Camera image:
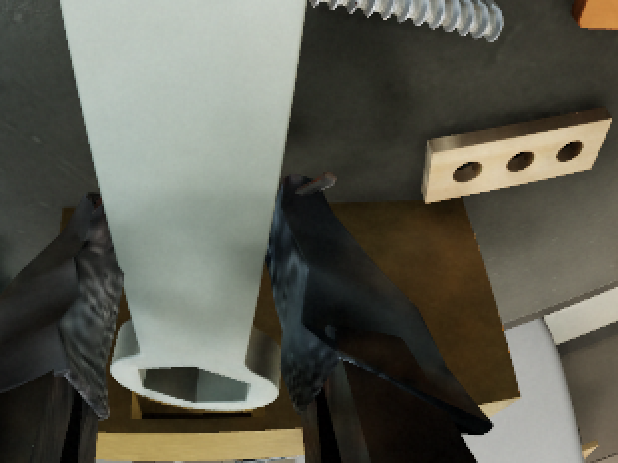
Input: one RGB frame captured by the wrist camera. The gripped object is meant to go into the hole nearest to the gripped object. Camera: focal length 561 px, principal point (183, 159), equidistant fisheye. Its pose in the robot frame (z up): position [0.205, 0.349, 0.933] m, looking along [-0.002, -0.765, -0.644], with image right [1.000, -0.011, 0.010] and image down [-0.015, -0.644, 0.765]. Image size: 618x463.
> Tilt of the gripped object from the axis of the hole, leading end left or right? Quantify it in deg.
Right, 1°
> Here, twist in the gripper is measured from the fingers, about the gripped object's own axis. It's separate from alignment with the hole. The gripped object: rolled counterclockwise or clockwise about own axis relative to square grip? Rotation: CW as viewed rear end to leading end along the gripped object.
Clockwise
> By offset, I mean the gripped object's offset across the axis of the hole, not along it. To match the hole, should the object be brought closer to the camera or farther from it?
Farther
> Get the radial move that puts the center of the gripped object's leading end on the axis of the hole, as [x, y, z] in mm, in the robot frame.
[0.4, 0.0, -2.4]
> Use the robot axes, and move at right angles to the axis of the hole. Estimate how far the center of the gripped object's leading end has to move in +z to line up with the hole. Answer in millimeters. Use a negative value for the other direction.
-2
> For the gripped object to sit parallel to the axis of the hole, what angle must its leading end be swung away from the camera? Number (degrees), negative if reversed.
0
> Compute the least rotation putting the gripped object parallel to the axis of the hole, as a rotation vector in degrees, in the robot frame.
[0, 0, -1]
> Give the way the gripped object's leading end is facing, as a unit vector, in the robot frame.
[0.02, -1.00, 0.01]
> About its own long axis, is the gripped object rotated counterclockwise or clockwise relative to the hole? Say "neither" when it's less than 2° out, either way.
Clockwise
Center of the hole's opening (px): (198, 401)
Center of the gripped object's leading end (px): (197, 390)
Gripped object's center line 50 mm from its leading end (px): (194, 308)
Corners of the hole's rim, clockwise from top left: (131, 384), (263, 382), (265, 416), (130, 419)
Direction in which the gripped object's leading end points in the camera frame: [0.03, 0.65, 0.76]
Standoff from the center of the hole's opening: 19 mm
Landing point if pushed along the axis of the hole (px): (196, 409)
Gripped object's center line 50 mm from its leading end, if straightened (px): (200, 309)
